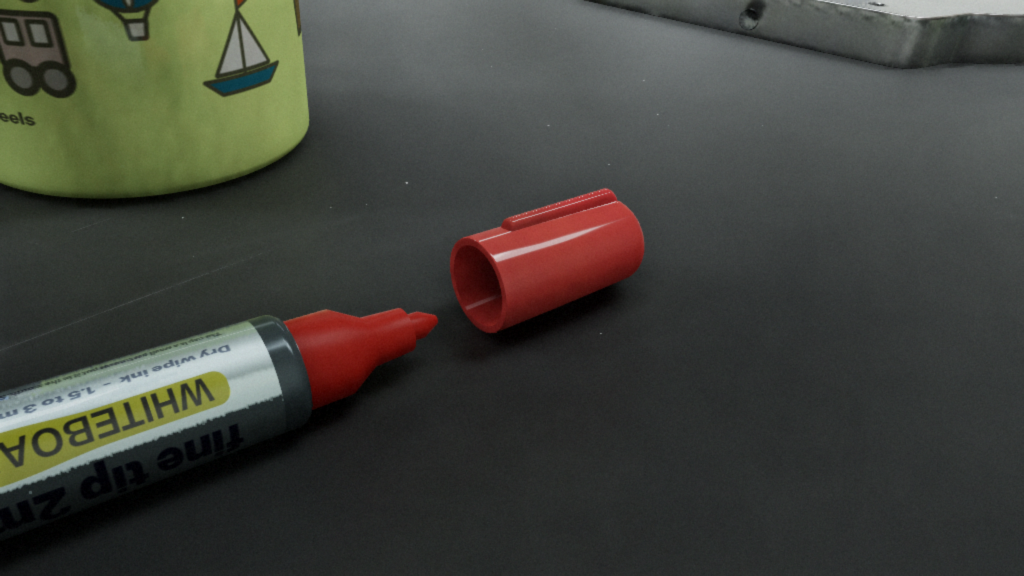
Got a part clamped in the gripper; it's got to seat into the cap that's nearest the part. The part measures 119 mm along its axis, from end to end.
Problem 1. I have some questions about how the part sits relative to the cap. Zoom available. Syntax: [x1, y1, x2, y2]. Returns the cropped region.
[220, 130, 550, 460]
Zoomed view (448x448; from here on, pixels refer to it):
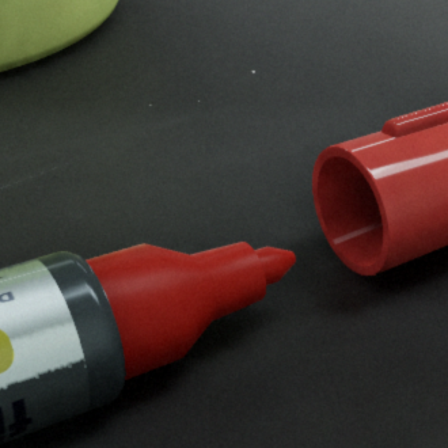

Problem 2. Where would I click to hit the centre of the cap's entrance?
(348, 211)

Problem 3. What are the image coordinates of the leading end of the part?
(294, 256)

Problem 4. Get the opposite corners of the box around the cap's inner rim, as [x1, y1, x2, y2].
[316, 156, 382, 266]

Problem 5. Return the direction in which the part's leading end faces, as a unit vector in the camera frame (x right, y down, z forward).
[0.80, -0.27, 0.53]

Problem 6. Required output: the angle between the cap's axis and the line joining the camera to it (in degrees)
61 deg

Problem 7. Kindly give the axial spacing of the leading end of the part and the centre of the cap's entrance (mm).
9.7 mm

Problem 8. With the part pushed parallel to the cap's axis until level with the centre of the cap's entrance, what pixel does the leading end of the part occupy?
(357, 233)

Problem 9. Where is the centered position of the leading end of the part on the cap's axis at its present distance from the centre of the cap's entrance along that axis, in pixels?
(285, 234)

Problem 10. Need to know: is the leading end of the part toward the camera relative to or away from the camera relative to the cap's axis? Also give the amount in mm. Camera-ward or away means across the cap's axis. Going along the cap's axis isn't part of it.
Toward, 0.3 mm

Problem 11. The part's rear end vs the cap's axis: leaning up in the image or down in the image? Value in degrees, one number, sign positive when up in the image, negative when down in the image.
1

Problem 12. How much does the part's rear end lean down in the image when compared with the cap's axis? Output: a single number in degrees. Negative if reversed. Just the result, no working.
-1

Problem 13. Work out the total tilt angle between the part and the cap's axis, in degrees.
1 deg
